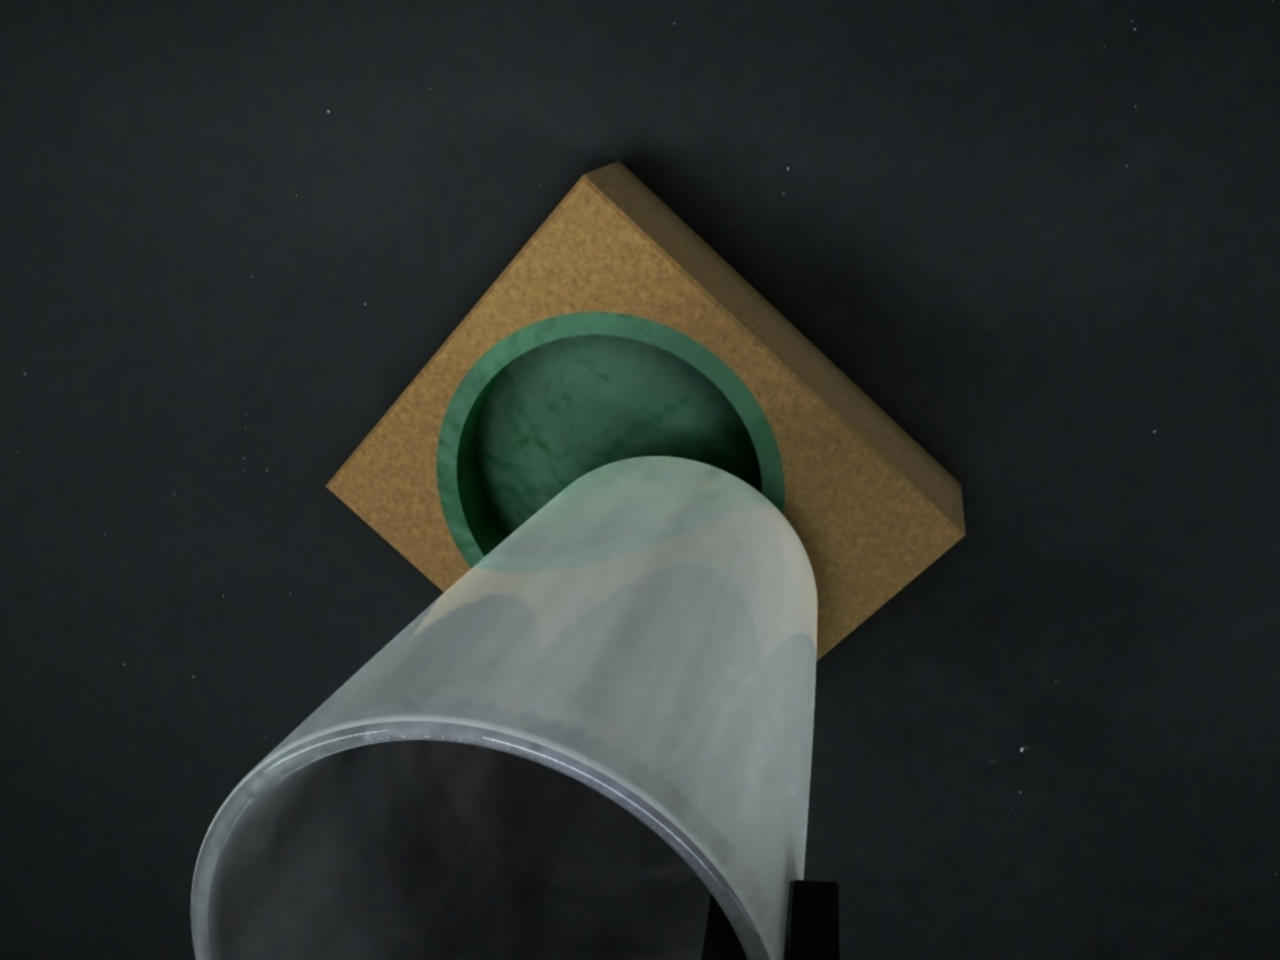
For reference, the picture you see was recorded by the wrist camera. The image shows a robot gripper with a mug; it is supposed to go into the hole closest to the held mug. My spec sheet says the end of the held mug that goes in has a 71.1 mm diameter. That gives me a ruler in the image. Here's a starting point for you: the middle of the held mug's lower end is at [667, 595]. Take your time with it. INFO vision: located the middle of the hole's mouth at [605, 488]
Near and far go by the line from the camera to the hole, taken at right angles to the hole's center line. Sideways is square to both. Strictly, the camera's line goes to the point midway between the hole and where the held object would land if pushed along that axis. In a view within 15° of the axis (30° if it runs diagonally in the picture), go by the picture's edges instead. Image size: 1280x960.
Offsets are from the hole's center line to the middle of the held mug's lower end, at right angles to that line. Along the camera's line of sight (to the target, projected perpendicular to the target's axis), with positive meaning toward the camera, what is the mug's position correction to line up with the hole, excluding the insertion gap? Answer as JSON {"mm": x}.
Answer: {"mm": 15}
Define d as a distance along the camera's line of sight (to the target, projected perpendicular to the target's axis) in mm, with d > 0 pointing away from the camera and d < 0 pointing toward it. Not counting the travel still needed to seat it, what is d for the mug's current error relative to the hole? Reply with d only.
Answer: 15
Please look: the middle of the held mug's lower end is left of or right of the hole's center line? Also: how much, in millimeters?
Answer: right, 25 mm
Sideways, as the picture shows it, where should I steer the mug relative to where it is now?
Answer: Further left
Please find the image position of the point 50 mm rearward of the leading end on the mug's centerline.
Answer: [615, 704]
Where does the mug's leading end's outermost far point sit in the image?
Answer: [603, 704]
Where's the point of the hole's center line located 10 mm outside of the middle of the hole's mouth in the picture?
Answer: [594, 503]
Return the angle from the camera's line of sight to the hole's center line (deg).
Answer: 25°
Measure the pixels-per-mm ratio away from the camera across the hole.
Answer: 4.0
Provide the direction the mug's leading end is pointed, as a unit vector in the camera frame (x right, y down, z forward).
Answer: [0.22, -0.33, 0.92]
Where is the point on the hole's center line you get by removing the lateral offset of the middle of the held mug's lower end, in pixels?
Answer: [602, 492]
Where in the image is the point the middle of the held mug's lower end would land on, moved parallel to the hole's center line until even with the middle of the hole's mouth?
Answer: [669, 590]
